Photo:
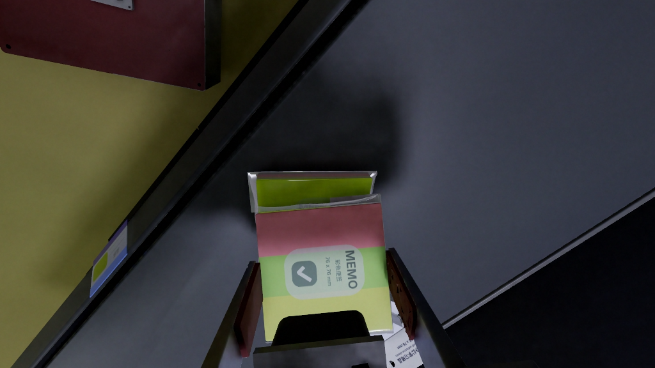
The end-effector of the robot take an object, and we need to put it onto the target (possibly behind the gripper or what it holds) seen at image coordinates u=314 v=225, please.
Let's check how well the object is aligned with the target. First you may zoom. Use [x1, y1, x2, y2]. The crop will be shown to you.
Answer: [180, 108, 440, 368]
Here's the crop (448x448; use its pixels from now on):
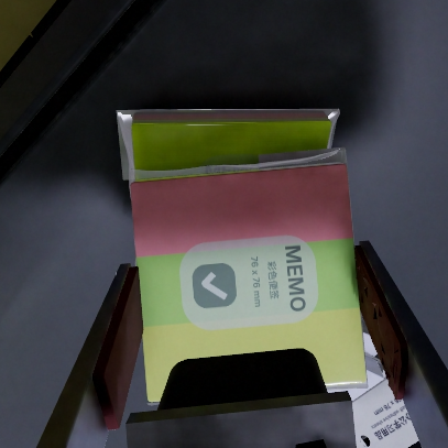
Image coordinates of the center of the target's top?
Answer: [231, 202]
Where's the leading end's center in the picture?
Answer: [250, 274]
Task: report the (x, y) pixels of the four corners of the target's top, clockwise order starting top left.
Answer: [127, 122], [335, 120], [308, 262], [140, 275]
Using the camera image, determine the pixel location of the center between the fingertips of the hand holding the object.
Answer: [248, 278]
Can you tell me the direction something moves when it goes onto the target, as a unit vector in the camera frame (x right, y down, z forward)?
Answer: [-0.17, -0.49, 0.86]
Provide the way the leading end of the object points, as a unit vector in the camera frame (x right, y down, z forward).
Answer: [0.00, 0.02, 1.00]
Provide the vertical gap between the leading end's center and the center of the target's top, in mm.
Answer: 30.0
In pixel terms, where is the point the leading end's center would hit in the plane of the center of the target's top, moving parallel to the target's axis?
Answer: [239, 221]
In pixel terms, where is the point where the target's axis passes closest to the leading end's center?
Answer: [241, 255]
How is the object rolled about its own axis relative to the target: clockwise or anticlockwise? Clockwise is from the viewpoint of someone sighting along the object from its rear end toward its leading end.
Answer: anticlockwise
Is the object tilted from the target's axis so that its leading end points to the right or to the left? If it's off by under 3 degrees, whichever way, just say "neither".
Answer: right
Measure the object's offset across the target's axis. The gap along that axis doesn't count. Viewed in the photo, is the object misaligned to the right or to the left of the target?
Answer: Right
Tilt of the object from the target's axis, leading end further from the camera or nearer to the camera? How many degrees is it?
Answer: 32 degrees further
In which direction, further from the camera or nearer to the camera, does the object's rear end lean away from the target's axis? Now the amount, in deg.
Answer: 32 degrees nearer
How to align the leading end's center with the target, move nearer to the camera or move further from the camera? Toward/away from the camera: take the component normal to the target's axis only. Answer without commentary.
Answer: nearer
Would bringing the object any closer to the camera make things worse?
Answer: No
